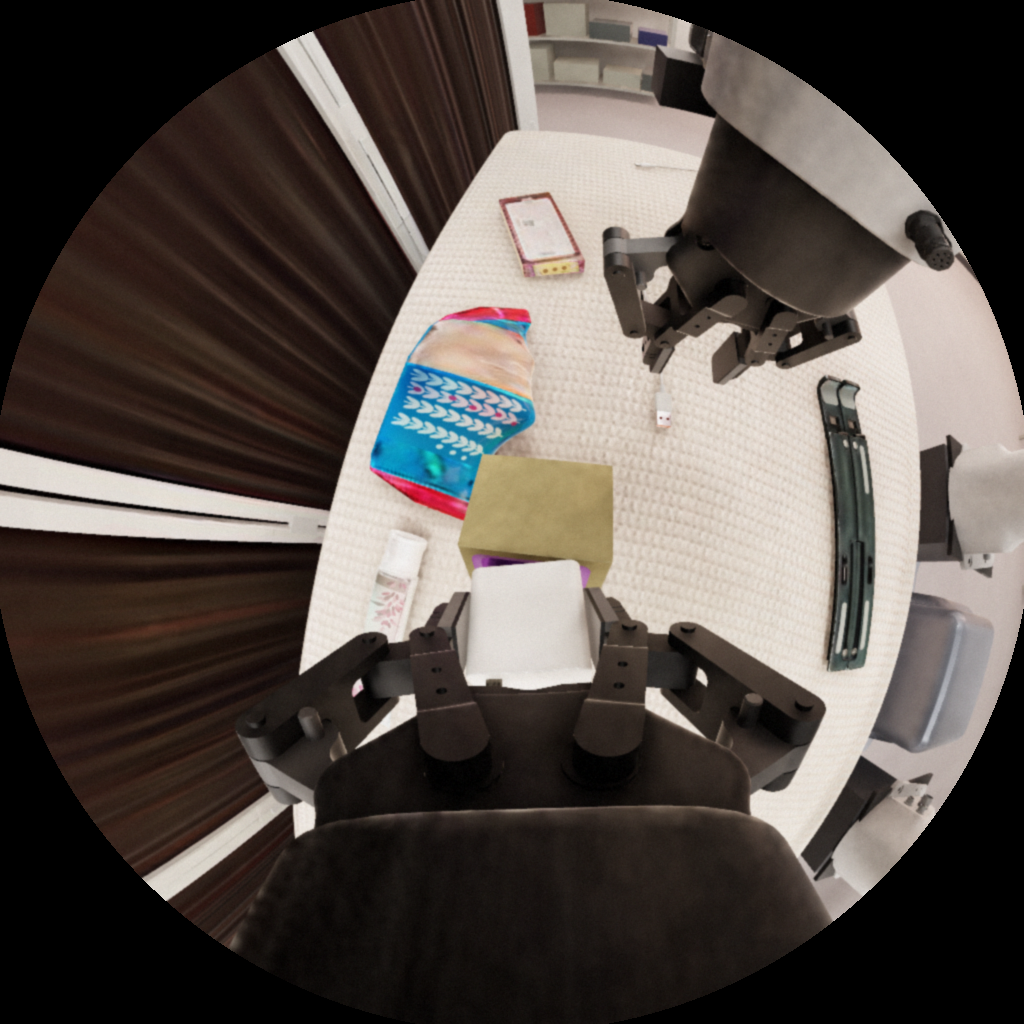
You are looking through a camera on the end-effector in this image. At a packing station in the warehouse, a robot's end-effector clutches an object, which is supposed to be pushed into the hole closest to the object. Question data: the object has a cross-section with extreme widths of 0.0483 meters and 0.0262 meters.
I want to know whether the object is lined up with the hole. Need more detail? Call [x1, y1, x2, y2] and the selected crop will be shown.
[370, 460, 670, 760]
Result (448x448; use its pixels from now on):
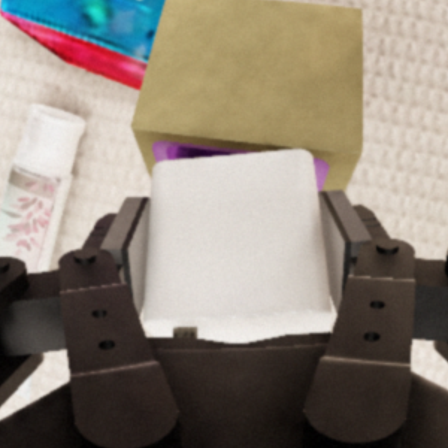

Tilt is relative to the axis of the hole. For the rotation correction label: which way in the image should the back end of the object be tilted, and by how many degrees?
Left, 9°

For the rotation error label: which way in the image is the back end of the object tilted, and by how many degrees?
Right, 9°

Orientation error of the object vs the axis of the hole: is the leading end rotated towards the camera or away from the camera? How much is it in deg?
9° away

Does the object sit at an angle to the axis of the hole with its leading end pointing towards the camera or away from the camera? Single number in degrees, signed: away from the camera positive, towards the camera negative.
9

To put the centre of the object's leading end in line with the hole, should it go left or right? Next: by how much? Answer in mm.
1 mm right

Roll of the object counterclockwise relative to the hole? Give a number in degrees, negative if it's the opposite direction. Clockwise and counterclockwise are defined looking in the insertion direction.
6

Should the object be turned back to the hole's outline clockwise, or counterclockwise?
clockwise

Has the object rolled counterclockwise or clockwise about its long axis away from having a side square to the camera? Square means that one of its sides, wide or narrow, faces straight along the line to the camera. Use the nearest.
counterclockwise

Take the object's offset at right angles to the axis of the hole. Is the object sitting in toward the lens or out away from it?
in

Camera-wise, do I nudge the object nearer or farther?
farther

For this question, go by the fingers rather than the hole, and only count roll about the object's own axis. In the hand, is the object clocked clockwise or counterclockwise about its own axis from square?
counterclockwise

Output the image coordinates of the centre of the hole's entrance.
(239, 171)

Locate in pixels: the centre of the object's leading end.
(234, 177)

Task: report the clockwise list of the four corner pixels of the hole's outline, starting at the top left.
(163, 144), (316, 161), (307, 193), (173, 178)

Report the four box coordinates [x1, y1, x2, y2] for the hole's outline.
[163, 144, 316, 193]

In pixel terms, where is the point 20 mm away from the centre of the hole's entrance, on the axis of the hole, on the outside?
(231, 224)

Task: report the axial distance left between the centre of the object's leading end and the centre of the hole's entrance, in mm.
11

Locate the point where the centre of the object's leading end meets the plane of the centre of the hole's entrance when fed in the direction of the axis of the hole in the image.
(239, 147)
